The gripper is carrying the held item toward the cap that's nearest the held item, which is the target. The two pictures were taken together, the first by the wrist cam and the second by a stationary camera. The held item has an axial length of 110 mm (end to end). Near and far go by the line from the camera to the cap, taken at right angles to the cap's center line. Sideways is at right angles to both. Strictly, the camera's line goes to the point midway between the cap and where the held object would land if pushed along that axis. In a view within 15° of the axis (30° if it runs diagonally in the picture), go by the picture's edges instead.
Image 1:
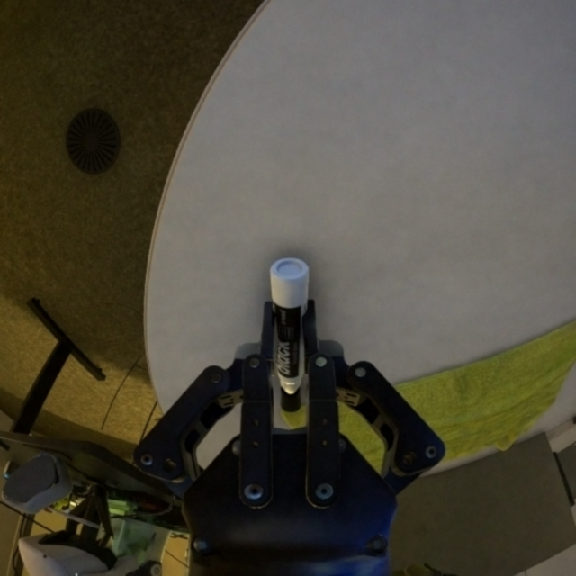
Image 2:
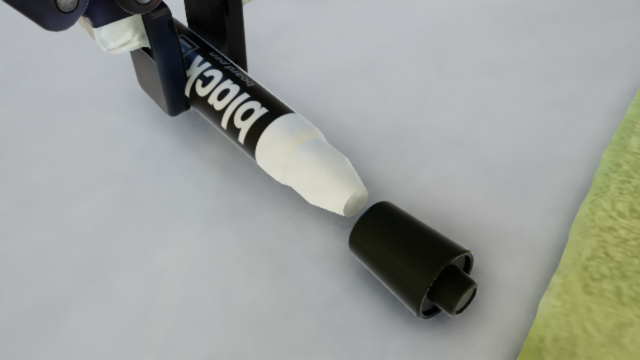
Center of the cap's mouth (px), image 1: (290, 388)
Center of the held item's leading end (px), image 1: (290, 389)
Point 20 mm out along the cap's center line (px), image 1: (289, 373)
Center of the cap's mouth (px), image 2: (371, 228)
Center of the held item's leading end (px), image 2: (355, 203)
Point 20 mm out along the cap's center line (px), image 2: (316, 185)
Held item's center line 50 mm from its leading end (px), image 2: (235, 103)
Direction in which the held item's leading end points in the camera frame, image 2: [0.64, 0.54, -0.54]
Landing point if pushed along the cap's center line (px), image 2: (372, 215)
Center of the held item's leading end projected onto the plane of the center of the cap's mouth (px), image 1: (290, 393)
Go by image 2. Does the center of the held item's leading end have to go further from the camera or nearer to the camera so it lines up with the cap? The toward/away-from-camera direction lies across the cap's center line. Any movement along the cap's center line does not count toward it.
Further
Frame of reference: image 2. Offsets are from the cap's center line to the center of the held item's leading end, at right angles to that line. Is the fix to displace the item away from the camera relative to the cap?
Yes
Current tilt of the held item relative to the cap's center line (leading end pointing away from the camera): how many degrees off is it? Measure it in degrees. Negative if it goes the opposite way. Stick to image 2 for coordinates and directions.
1
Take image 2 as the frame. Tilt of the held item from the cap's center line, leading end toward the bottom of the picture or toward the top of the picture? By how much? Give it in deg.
Down, 2°
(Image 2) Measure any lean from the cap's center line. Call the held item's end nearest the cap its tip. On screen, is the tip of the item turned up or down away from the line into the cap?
down
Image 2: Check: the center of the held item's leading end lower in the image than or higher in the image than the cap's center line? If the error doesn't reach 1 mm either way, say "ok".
Higher
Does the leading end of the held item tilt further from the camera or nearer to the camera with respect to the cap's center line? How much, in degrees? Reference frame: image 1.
Further, 2°
